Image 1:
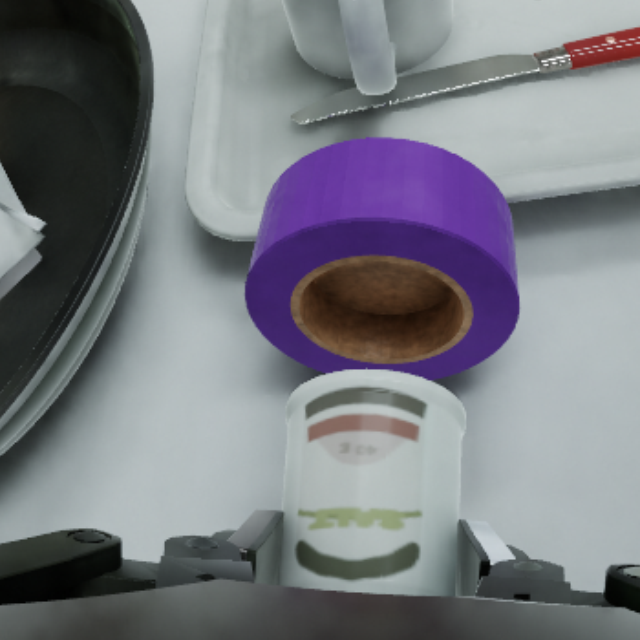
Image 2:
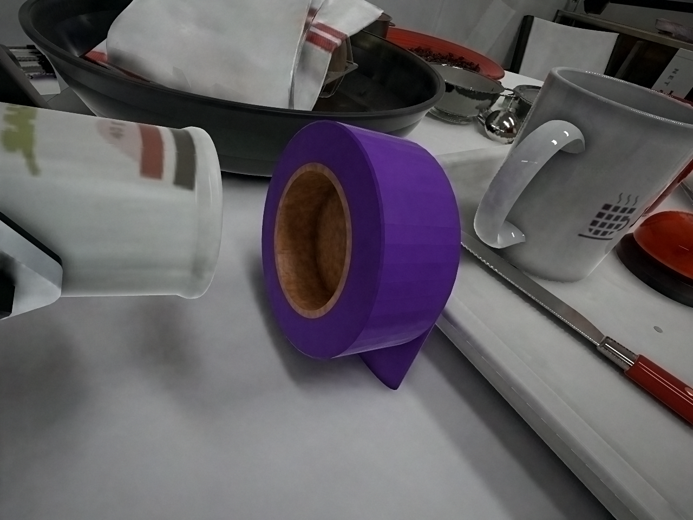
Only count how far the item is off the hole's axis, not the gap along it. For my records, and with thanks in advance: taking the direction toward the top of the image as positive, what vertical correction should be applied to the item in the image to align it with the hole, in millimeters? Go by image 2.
-7 mm
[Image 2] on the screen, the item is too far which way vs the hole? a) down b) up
b
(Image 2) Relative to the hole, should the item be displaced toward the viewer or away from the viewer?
Away from the viewer
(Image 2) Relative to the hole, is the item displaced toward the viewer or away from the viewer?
Toward the viewer
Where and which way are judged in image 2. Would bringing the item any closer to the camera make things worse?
Yes
